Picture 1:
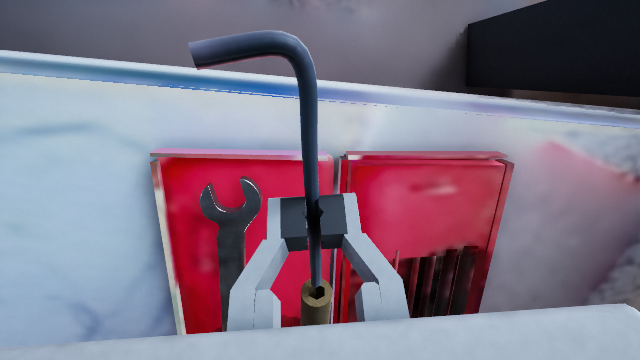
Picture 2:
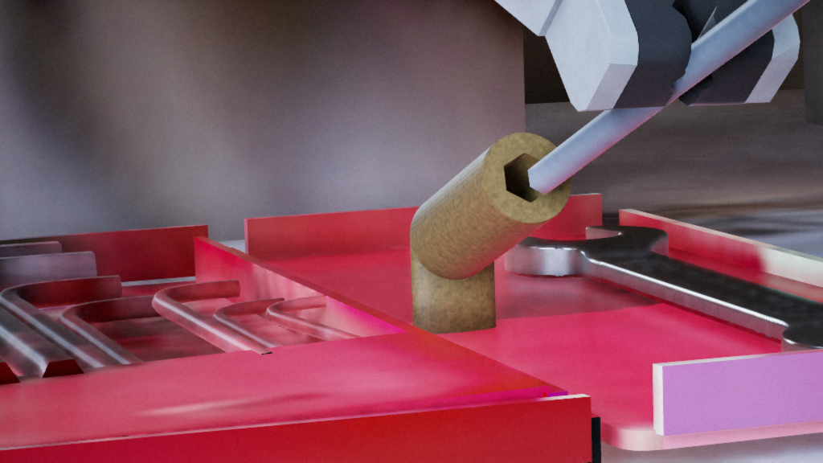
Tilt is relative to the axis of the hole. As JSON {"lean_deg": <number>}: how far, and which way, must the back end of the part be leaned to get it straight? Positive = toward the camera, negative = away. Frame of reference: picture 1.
{"lean_deg": -2}

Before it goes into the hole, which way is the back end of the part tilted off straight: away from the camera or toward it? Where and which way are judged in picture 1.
The back end is tilted 2° toward the camera.

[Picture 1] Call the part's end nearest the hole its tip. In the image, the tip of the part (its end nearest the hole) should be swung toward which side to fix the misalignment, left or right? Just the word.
left

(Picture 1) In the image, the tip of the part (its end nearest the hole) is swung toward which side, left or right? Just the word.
right

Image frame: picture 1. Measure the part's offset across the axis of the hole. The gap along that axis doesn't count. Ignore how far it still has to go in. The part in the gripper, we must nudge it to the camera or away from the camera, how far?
To the camera, 2 mm.
